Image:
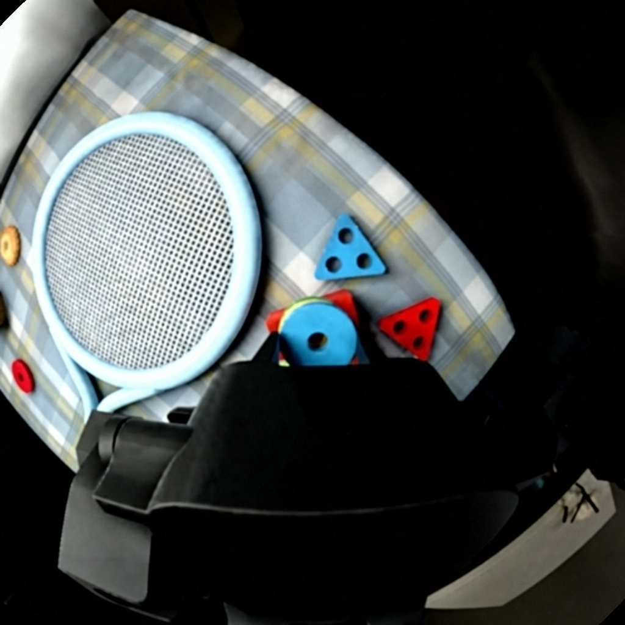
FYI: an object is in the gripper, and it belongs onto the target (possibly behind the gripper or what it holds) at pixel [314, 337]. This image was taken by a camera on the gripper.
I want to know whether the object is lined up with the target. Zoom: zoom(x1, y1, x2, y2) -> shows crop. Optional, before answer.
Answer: zoom(250, 250, 400, 400)
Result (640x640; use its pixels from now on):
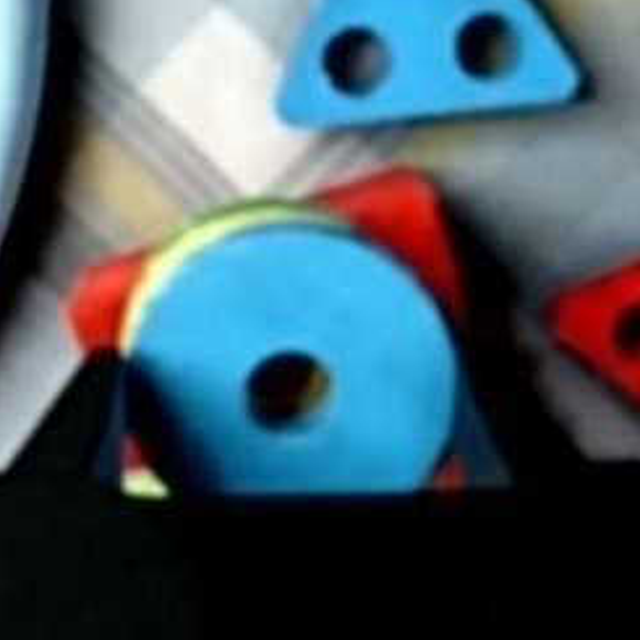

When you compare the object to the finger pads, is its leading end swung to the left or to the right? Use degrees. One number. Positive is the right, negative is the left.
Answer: 0

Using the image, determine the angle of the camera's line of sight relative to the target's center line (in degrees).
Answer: 19

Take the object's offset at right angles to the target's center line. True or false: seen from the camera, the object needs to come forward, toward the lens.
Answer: False

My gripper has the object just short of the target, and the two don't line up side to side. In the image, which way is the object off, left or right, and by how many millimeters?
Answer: Right, 1.9 mm

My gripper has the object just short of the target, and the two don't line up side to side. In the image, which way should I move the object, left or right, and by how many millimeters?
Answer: Left, 1.9 mm

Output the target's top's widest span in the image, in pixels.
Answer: 310

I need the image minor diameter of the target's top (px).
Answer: 292

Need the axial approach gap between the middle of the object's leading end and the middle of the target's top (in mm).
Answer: 5.5

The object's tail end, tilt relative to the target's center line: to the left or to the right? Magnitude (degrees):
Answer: 1° left

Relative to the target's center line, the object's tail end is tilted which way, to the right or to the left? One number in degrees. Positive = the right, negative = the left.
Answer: -1

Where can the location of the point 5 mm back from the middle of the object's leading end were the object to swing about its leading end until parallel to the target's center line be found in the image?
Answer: [290, 386]

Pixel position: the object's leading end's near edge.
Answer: [272, 218]

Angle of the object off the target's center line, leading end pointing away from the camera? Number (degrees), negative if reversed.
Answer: -1

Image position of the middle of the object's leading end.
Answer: [289, 374]

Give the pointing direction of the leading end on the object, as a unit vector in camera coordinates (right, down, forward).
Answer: [-0.01, -0.26, 0.97]

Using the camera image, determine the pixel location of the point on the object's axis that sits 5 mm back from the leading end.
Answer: [290, 387]

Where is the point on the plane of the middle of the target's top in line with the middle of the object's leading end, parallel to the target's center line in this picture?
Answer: [287, 362]
